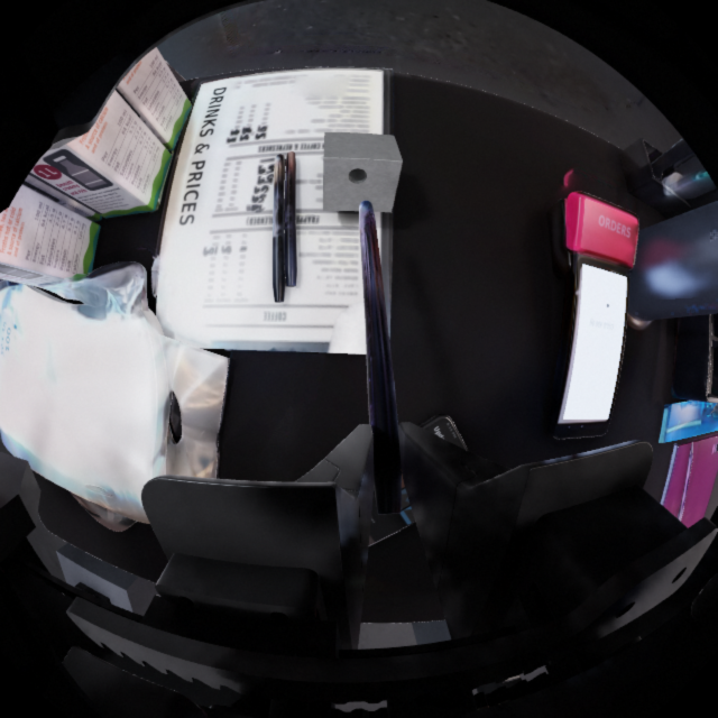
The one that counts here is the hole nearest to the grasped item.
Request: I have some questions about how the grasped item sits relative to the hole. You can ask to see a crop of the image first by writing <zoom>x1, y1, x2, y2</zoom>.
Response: <zoom>290, 150, 420, 280</zoom>
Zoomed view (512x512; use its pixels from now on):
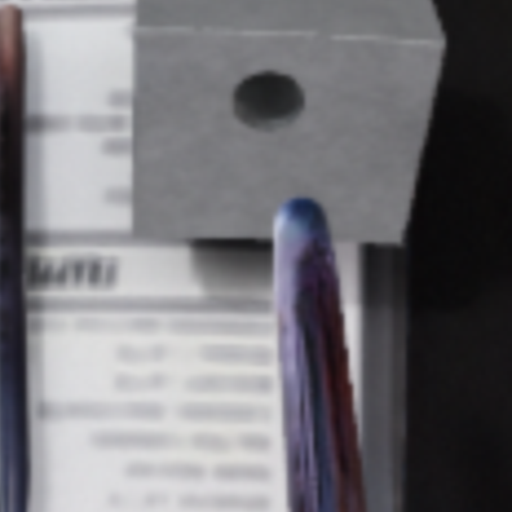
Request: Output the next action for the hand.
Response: Swing the grasped item's back end 6 deg away from the viewer, pivoting on its leading end. Move the grasped item 3.0 mm to the left. Then guide it straight in.
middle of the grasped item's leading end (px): (300, 215)
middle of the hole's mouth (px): (267, 101)
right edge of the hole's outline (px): (305, 97)
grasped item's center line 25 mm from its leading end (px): (309, 309)
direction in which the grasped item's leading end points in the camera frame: [-0.04, -0.87, 0.49]
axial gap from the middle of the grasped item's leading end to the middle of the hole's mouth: 35.1 mm
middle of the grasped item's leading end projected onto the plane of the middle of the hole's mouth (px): (284, 97)
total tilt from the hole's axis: 6 deg
